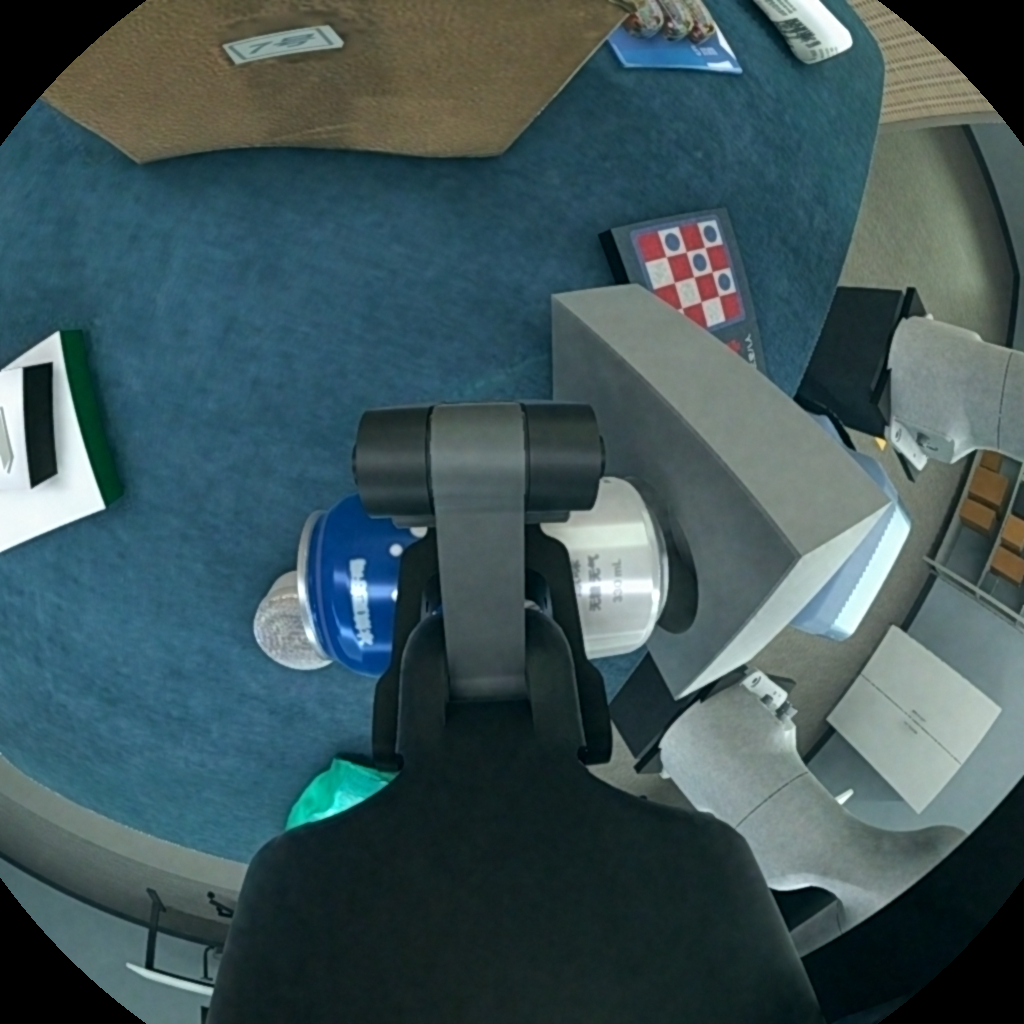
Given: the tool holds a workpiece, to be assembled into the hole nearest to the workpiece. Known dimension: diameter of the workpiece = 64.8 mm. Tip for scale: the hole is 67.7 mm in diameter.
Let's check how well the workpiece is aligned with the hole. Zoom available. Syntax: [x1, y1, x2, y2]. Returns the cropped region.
[280, 200, 900, 820]
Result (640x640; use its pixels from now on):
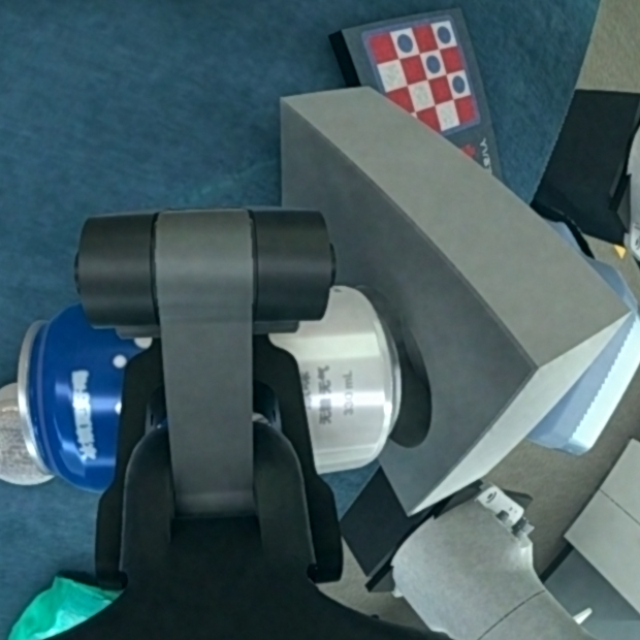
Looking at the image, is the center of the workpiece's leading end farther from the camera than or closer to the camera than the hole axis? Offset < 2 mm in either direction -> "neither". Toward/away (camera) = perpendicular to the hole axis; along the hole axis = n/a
closer
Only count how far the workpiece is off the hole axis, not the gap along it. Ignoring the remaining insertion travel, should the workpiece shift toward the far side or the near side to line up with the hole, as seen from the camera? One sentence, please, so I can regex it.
It should shift toward the far side.
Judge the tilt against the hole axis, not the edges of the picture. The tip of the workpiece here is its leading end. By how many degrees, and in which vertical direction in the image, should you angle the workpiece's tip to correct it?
13.7° up
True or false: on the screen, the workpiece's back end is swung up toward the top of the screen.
True
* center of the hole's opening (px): [381, 368]
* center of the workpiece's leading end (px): [370, 374]
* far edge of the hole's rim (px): [353, 379]
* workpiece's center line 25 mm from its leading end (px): [304, 381]
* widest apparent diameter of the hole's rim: 171 px
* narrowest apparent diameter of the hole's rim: 72 px
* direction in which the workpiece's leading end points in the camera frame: [0.99, -0.06, 0.14]
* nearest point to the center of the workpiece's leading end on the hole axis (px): [359, 377]
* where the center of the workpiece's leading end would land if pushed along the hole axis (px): [393, 365]
